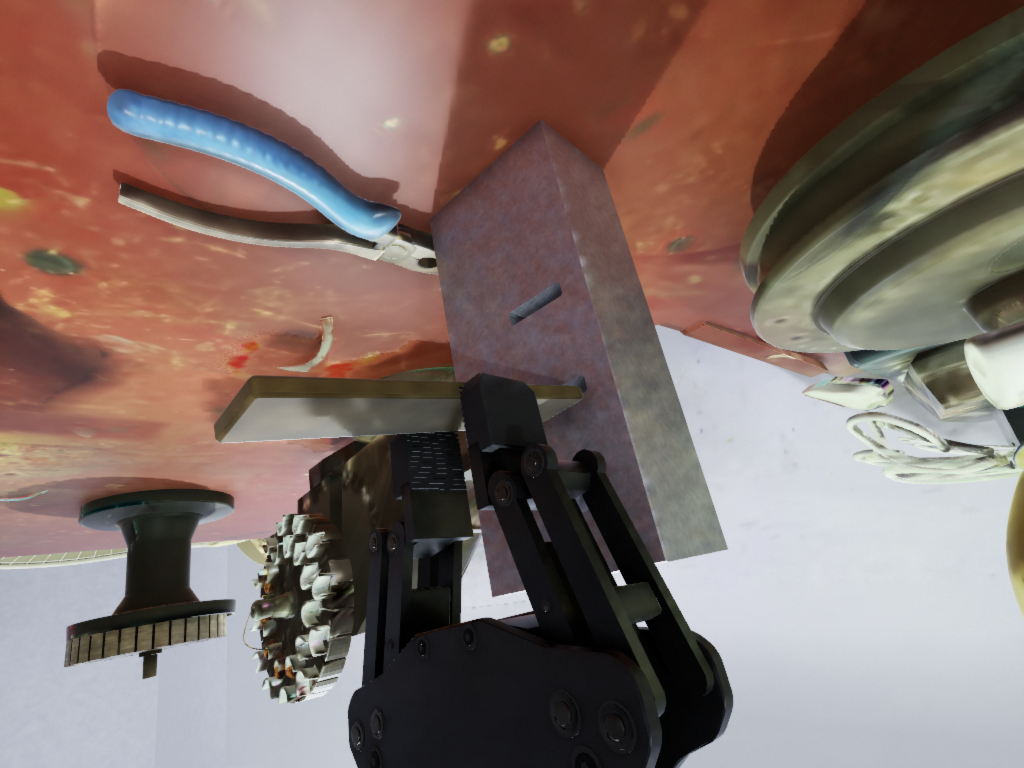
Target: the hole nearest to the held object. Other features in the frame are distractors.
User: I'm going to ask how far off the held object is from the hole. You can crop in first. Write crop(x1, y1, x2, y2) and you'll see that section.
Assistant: crop(290, 170, 650, 530)
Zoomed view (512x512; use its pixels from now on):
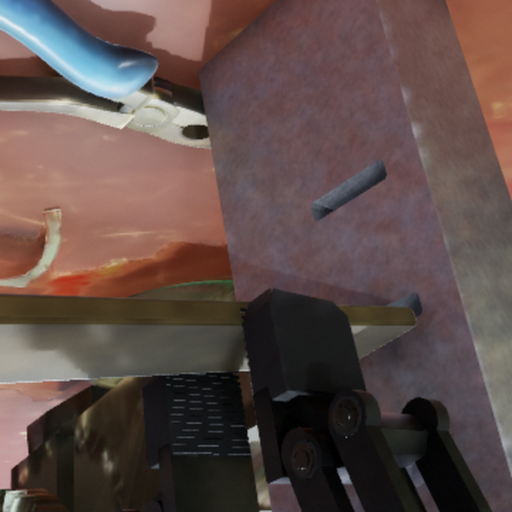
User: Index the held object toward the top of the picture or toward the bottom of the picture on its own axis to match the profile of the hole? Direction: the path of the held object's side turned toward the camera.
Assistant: down
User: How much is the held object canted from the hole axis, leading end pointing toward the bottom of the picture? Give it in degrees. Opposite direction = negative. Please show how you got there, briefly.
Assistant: Leading end at (380, 337)
50 mm back along its center line: (198, 339)
If it were straight, that would be at (205, 303)
The difference has a component of 36.6 px toward the bottom of the picture
At about 5.72 px/mm, that's 36.6 / 5.72 = 6.4 mm
Its rear end leans asin(6.4 / 50) = 7° that way, so its leading end points toward the top of the picture
So: -7
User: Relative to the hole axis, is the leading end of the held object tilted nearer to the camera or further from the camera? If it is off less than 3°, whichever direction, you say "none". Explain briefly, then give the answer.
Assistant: Leading end at (380, 337)
50 mm back along its center line: (198, 339)
If it were straight, that would be at (205, 303)
The difference has a component of 2.1 px further from the camera
At about 3.59 px/mm, that's 2.1 / 3.59 = 0.6 mm
Its rear end leans asin(0.6 / 50) = 1° that way, so its leading end points nearer to the camera
So: none
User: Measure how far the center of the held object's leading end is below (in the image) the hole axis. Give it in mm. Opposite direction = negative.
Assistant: +3.3
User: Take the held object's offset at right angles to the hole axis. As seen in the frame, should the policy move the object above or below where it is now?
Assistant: Above
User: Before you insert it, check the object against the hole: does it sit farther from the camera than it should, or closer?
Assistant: Closer
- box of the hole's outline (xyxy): [337, 290, 423, 351]
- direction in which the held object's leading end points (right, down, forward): [0.70, 0.02, 0.71]
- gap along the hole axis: 3.2 mm
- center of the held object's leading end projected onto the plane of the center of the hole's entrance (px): (388, 338)
